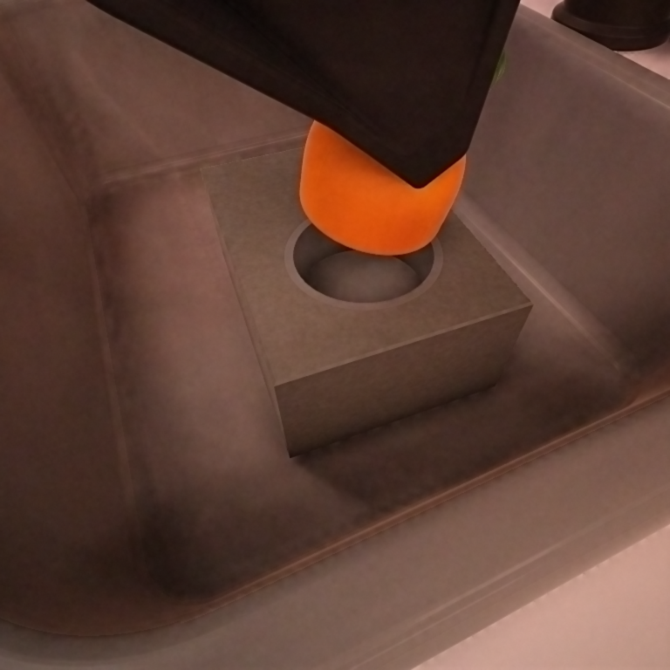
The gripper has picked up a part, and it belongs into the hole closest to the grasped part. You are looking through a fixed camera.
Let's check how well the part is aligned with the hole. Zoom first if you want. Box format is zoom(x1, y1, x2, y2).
zoom(230, 80, 520, 370)
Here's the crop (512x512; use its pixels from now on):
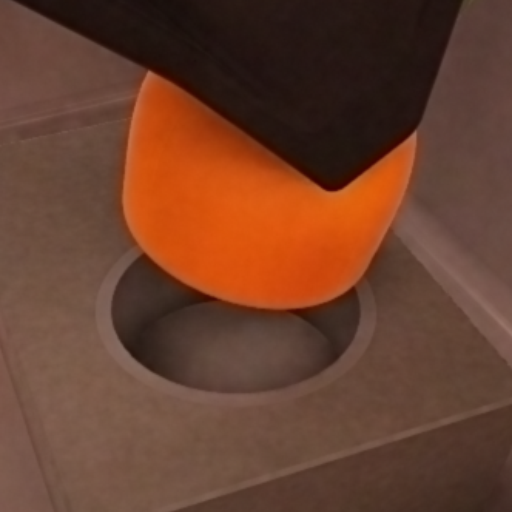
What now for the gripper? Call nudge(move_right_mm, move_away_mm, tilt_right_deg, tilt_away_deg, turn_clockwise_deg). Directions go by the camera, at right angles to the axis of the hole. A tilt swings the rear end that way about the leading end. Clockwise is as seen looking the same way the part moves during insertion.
nudge(-1.6, -4.1, -11, 4, 0)
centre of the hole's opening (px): [234, 301]
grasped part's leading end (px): [249, 216]
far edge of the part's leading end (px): [254, 138]
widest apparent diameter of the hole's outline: 249 px
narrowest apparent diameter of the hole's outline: 167 px
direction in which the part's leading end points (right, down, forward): [-0.17, 0.55, 0.82]
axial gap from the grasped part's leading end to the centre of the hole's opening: 13 mm
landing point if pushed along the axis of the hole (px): [246, 284]
